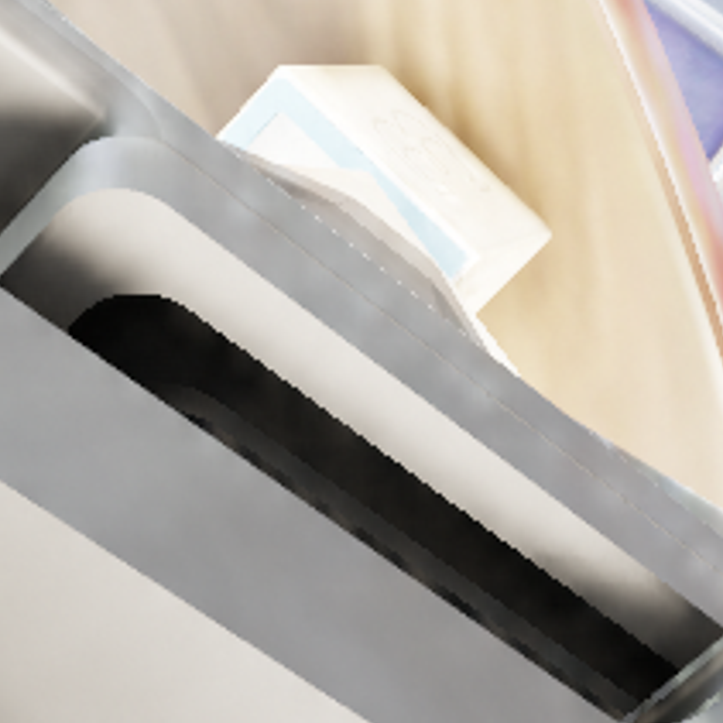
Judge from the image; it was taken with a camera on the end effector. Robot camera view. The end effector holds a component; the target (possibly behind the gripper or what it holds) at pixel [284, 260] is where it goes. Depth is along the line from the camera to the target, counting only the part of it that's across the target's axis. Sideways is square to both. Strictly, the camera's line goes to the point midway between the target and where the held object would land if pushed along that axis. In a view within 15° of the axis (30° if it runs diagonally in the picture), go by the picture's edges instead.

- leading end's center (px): (348, 375)
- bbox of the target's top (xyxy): [110, 64, 470, 448]
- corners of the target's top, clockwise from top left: (278, 64), (470, 259), (289, 448), (110, 260)
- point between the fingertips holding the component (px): (263, 353)
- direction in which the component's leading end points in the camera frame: [0.37, -0.06, 0.93]
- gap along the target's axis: 4.1 mm
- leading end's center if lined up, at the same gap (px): (268, 266)
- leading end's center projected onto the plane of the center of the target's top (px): (362, 366)
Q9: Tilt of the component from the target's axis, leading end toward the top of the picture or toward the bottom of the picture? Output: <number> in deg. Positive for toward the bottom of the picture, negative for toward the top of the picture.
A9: 6
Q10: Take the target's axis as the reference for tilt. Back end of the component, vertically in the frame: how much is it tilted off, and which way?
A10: 6°, up
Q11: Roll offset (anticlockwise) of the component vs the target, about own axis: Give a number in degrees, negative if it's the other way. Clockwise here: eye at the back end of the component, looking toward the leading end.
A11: -6
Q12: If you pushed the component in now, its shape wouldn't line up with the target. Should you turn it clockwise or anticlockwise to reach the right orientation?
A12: Turn it anticlockwise.
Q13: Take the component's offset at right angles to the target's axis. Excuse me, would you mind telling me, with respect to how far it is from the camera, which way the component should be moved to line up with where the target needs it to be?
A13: Farther from the camera
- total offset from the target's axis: 13.6 mm
